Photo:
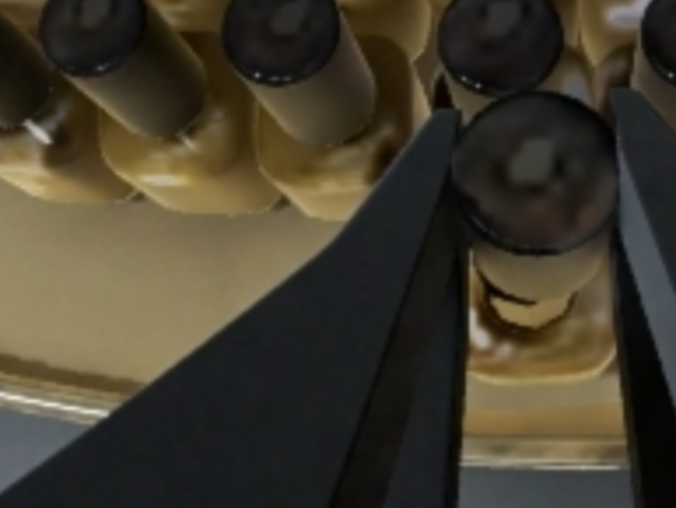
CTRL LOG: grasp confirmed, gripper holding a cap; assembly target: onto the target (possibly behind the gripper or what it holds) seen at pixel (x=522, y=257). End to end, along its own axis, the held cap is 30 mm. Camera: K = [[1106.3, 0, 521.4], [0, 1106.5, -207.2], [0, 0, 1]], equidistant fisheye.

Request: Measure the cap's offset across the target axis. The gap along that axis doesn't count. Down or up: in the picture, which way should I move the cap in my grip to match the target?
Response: down

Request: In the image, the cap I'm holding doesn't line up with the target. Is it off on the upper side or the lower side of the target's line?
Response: upper

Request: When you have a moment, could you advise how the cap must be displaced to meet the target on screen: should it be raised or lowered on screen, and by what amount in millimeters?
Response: Lowered, 2.0 mm

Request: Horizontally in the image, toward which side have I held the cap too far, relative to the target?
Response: The right.

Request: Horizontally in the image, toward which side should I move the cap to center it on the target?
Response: The left.

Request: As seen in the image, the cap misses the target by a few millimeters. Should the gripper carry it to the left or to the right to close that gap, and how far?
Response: To the left, 2.1 mm
